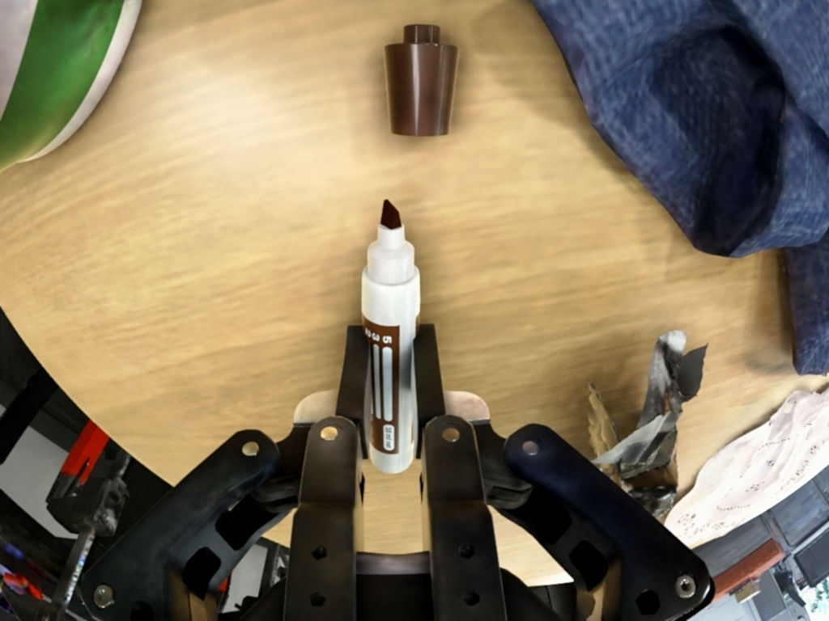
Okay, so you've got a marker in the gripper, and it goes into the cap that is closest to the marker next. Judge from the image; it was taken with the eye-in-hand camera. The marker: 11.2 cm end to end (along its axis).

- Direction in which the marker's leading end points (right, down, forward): [0.04, -0.80, -0.60]

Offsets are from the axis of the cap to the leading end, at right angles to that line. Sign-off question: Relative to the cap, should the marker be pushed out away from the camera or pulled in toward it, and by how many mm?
Out away from the camera, 8.9 mm

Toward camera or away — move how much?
8.9 mm away from the camera.
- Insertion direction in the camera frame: [0.02, -0.85, -0.53]
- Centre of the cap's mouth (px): [419, 132]

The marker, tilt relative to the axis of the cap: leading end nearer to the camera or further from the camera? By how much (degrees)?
Nearer, 5°

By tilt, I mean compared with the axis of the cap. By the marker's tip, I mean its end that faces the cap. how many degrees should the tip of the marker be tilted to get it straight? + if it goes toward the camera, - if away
-5°
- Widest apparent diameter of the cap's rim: 54 px
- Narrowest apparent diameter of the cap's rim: 6 px
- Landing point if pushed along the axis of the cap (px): [389, 136]

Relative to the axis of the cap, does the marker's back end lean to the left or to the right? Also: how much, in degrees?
Left, 1°
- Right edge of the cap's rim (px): [446, 133]
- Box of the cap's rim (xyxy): [392, 129, 446, 136]
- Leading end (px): [390, 201]
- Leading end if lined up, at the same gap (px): [418, 192]
